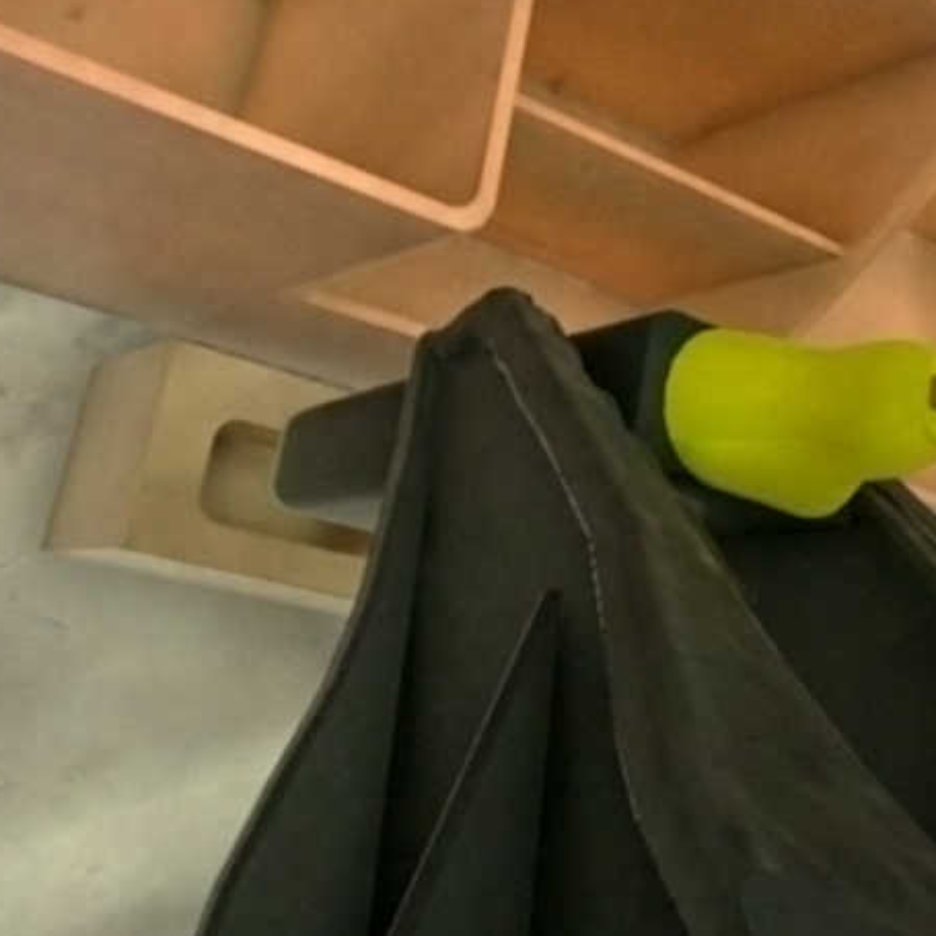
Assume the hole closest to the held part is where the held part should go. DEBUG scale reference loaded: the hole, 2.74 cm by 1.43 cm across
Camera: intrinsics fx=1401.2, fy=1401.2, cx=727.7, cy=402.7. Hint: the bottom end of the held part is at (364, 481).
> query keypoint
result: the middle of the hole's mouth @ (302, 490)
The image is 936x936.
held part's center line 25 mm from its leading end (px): (468, 466)
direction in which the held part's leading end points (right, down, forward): [-0.65, 0.11, 0.75]
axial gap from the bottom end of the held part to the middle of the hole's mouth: 24.4 mm
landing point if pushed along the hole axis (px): (282, 490)
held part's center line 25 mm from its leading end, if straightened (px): (469, 469)

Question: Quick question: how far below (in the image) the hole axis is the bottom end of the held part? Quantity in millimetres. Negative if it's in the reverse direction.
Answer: -0.3

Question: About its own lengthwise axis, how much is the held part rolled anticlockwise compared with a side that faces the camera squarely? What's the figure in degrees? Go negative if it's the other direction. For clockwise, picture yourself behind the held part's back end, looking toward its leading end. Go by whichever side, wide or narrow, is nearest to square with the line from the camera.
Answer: -22

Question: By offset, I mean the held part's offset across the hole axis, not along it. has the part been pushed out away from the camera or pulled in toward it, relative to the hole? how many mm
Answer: pulled in toward the camera, 2.8 mm

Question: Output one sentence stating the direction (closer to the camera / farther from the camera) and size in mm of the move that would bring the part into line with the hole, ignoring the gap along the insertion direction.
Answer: Move it 2.8 mm farther from the camera.

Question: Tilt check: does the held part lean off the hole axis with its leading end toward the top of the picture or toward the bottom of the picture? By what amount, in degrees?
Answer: 1° down

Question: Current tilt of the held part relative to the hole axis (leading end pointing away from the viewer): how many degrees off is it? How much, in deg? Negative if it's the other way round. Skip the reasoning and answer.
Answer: 0
